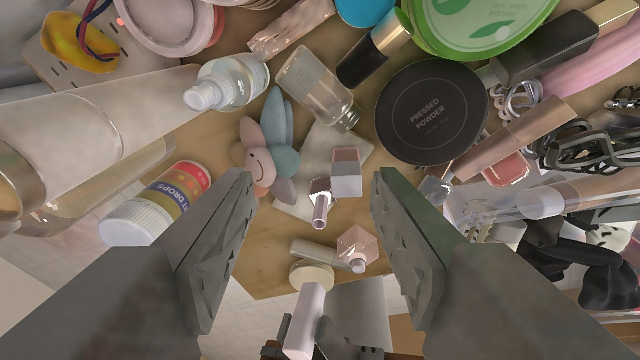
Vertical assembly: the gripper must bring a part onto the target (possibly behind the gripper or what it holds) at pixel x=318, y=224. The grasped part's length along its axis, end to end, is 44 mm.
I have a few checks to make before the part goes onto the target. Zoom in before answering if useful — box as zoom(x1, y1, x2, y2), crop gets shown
zoom(230, 180, 410, 360)
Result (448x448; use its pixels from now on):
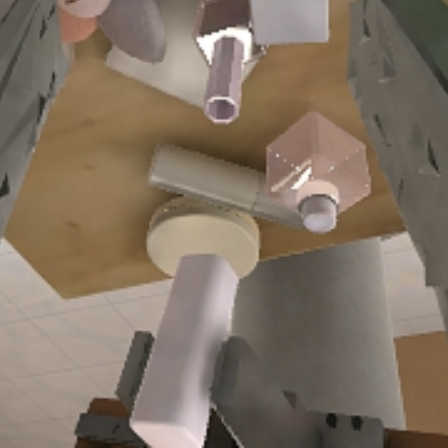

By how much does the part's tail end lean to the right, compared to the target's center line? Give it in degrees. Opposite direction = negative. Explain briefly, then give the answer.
Leading end at (208, 269)
30 mm back along its center line: (180, 378)
If it were straight, that would be at (195, 377)
The difference has a component of 15.1 px to the left
At about 3.92 px/mm, that's 15.1 / 3.92 = 3.9 mm
Its tail end leans asin(3.9 / 30) = 7° that way, so its leading end points to the right
Final answer: -7

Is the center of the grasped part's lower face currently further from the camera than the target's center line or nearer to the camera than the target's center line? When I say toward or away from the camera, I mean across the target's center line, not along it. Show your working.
Leading end at (208, 269), target at (221, 110)
Gap along the axis ≈ 64.6 mm
Pushed straight on, it lands at (226, 117)
Its miss has a component of 6.8 px further from the camera
Scale that way ≈ 1.91 px/mm
Offset = 6.8 / 1.91 = 3.6 mm
Final answer: further

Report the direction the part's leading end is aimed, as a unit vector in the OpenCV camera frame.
[0.22, -0.56, 0.80]
